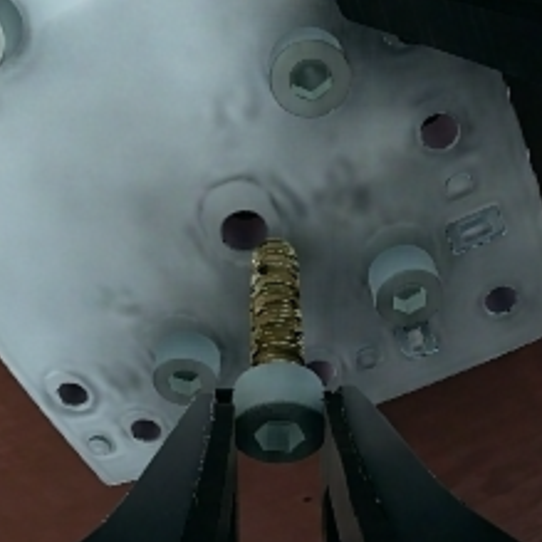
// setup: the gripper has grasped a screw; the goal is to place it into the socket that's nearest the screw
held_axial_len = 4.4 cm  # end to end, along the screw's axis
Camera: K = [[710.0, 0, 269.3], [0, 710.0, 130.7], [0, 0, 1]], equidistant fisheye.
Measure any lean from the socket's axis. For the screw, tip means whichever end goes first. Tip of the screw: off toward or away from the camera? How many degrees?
Toward, 2°
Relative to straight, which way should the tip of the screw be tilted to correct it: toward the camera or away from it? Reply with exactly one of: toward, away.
away
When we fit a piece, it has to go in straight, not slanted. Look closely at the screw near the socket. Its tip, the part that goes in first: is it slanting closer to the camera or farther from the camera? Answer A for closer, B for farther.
A
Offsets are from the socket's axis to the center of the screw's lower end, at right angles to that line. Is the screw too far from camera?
Yes
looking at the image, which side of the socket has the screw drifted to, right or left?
right
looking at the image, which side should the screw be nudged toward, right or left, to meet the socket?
left
